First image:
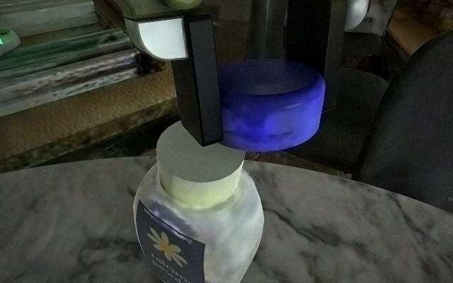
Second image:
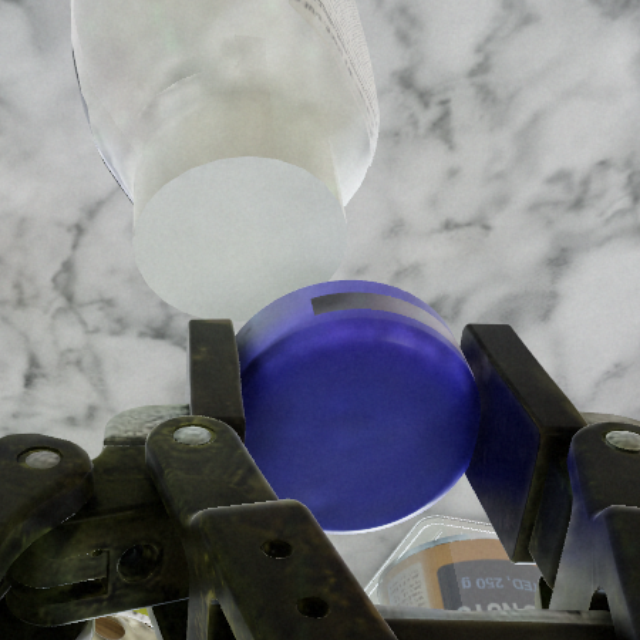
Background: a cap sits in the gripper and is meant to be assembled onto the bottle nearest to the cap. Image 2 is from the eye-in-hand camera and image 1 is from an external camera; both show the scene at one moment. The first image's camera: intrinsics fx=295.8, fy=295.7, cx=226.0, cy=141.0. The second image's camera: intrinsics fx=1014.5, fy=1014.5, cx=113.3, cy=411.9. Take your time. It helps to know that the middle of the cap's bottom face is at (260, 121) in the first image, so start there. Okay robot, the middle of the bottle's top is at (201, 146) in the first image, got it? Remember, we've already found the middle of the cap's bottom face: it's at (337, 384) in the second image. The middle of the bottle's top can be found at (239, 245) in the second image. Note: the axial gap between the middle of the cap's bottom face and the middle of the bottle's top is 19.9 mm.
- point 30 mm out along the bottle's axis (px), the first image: (204, 85)
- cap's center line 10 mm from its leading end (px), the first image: (261, 95)
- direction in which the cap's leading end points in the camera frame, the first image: [0.05, 0.85, 0.53]
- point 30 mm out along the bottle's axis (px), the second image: (249, 372)
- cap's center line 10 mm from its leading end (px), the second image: (345, 416)
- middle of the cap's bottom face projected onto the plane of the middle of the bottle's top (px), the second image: (324, 304)
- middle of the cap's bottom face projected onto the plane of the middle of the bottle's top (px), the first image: (252, 158)
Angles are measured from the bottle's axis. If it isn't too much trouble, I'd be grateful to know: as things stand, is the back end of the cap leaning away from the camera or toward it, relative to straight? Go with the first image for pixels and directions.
Away
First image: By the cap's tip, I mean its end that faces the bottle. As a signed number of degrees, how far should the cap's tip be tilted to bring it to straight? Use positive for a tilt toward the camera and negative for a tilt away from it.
-14°
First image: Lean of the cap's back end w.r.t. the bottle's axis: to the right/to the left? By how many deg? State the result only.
left, 10°
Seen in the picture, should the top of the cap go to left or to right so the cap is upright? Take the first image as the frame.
right
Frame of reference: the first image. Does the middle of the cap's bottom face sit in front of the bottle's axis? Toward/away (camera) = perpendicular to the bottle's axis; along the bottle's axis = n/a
yes
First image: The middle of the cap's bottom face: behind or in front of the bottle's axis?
in front
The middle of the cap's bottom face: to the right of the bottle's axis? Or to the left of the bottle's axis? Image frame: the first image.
right
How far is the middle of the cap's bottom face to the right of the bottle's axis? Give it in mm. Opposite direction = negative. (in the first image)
21
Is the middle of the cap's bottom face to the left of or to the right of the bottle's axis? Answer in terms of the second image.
right
